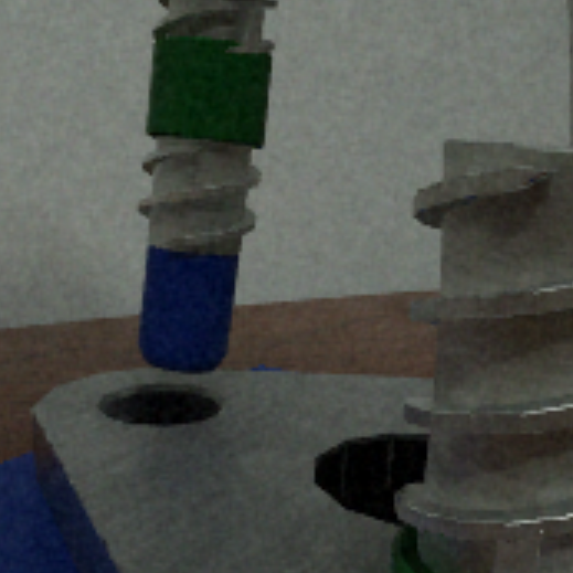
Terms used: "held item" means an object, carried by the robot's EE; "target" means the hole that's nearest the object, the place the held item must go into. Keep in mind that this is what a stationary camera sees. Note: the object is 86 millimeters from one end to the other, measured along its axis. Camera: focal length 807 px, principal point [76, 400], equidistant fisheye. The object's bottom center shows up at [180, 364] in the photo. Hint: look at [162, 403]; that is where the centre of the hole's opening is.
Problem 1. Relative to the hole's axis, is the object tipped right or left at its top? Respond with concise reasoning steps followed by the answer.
Bottom at [180, 364]
50 mm back along its center line: [210, 76]
If it were straight, that would be at [170, 73]
The difference has a component of 40.1 px right
At about 6.02 px/mm, that's 40.1 / 6.02 = 6.7 mm
Its top leans asin(6.7 / 50) = 8° that way, so its bottom points left
Final answer: right
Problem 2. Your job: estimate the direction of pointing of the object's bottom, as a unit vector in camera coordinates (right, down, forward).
[-0.08, 0.95, 0.29]
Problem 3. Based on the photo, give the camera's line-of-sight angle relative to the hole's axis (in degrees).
71
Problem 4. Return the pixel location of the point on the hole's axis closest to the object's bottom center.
[161, 362]
